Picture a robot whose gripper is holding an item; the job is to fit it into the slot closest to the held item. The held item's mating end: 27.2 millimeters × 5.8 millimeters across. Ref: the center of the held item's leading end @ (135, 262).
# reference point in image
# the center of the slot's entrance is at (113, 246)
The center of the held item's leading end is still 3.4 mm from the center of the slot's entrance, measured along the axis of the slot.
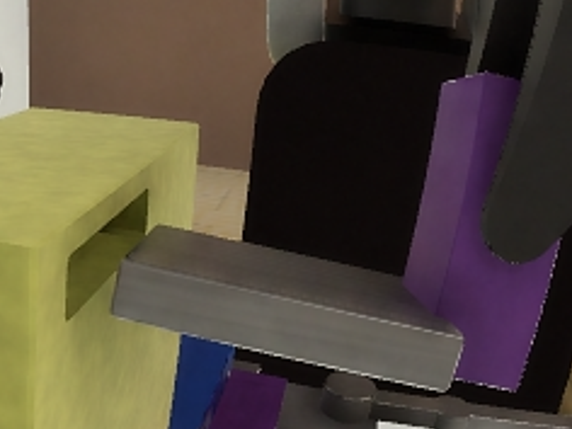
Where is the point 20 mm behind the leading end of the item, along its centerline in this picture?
(309, 301)
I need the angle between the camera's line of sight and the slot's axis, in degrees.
73 degrees
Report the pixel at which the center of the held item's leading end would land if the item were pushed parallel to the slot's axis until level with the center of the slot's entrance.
(106, 257)
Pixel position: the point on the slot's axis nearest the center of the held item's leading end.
(141, 250)
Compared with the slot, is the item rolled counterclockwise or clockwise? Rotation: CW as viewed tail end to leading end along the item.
Clockwise
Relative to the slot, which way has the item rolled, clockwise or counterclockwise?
Clockwise
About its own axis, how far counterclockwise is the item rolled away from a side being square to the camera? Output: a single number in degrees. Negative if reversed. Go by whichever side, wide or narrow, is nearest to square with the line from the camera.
12
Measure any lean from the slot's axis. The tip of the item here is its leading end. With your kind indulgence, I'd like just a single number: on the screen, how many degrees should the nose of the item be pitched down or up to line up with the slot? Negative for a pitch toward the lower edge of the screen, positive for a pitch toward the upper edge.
-3°
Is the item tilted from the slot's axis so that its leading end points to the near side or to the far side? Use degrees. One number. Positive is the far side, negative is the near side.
-8
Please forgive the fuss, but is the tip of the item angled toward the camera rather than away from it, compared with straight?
Yes
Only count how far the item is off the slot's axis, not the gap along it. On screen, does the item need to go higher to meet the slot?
Yes
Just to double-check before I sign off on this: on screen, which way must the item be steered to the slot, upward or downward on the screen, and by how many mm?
Upward, 1.4 mm
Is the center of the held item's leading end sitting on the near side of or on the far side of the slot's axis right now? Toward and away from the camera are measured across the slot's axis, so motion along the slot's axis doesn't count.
Near side
